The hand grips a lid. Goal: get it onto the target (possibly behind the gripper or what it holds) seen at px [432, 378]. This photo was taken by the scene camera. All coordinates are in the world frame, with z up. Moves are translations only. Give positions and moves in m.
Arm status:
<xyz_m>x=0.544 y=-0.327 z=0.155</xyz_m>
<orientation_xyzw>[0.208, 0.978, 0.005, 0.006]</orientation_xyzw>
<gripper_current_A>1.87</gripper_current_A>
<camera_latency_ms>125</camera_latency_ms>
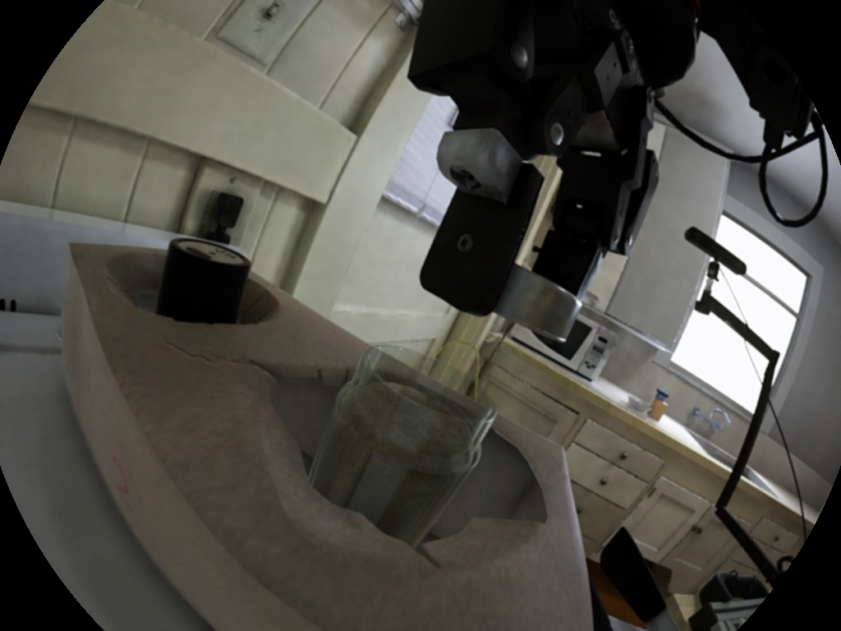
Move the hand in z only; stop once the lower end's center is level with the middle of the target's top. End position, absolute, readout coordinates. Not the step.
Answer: x=0.544 y=-0.327 z=0.132
